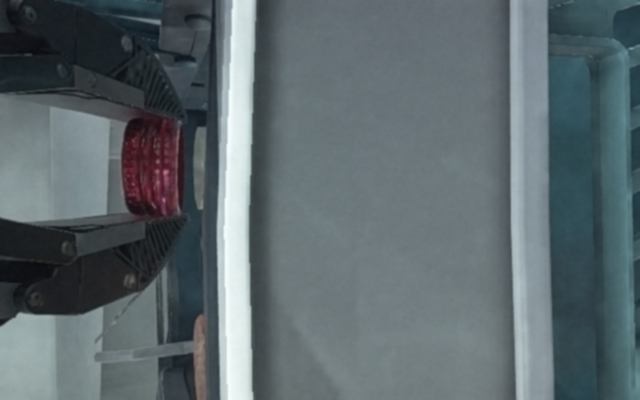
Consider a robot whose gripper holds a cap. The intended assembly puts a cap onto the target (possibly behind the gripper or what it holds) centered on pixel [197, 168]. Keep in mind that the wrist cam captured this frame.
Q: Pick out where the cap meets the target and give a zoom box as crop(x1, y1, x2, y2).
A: crop(60, 70, 230, 240)
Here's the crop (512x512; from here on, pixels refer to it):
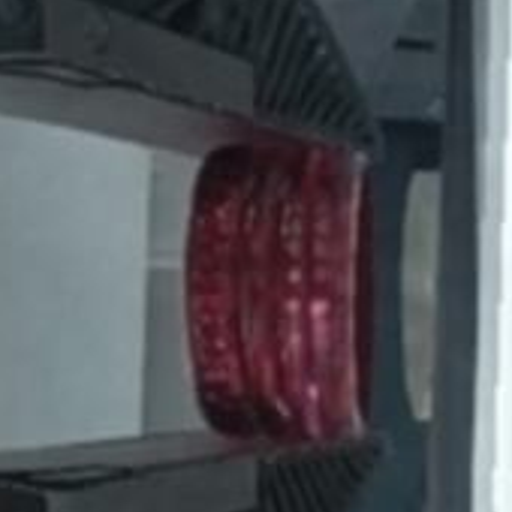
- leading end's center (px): [366, 295]
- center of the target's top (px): [414, 297]
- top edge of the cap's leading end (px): [367, 149]
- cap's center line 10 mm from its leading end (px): [286, 293]
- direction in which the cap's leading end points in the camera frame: [0.97, 0.01, 0.23]
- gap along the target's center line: 6.2 mm
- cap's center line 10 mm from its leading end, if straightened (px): [286, 294]
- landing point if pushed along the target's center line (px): [415, 296]
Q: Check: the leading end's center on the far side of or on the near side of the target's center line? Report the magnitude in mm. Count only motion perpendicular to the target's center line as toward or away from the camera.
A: Can't tell exactly from this view: somewhere between 3.0 mm to the near side and 11.0 mm to the far side. A closer look or another angle would help.
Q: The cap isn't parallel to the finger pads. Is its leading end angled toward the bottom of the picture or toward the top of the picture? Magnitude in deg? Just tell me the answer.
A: 0°
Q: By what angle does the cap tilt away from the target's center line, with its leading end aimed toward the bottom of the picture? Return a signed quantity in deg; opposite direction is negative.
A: 1
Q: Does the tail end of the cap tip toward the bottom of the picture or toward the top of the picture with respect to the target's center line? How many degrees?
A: up, 1°
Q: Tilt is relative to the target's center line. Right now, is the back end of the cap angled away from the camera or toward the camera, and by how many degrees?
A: Away from the camera, 9 degrees
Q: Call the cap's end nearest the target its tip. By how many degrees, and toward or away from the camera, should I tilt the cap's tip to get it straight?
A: 9 degrees, away from the camera.
